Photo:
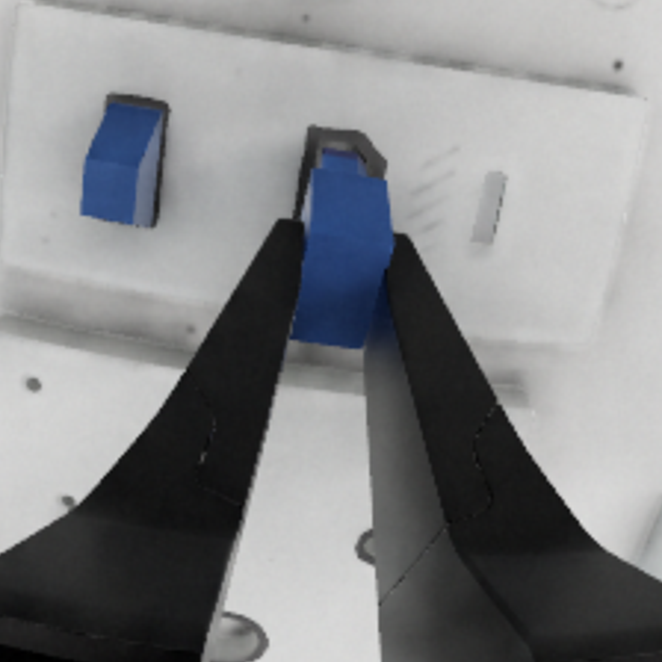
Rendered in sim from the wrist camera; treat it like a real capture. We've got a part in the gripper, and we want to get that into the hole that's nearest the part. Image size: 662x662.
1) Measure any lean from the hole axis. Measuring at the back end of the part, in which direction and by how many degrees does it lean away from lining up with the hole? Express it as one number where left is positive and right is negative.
+2°
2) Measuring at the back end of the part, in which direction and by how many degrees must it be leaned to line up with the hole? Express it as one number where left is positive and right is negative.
-2°
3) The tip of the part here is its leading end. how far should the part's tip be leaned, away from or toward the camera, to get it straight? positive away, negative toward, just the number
+17°
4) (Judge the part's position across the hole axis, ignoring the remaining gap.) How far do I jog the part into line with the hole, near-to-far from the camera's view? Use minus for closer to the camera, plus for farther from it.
+2 mm
